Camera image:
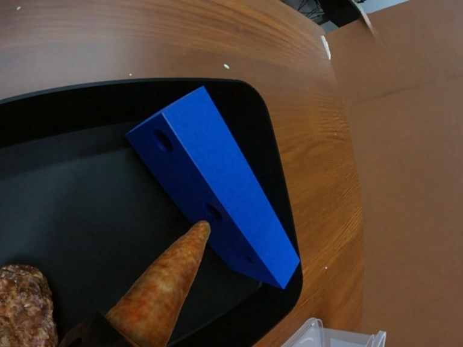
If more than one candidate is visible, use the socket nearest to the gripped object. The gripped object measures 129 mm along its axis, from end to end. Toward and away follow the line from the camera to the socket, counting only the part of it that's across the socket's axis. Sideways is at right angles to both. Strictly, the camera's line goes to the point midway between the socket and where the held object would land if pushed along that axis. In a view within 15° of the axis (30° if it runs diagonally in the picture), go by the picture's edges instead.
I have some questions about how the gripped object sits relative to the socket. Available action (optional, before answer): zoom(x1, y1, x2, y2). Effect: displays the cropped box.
zoom(130, 170, 240, 280)
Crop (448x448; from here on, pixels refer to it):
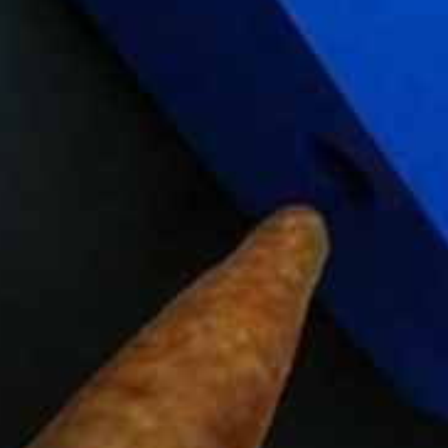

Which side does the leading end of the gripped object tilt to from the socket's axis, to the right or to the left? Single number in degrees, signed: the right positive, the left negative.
-6

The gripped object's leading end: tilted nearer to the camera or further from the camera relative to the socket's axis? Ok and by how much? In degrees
27° further

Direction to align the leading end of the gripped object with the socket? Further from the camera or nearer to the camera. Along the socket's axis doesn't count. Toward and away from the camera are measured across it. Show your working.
Leading end at (310, 214), socket at (334, 171)
Gap along the axis ≈ 4.3 mm
Pushed straight in, it lands at (329, 191)
Its miss has a component of 18.6 px further from the camera
Scale that way ≈ 2.71 px/mm
Offset = 18.6 / 2.71 = 6.9 mm
Answer: Nearer
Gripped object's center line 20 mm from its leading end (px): (246, 316)
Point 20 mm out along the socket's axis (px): (233, 287)
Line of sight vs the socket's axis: 69°
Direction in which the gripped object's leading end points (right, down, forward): [0.29, -0.43, 0.86]
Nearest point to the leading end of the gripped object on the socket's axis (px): (313, 195)
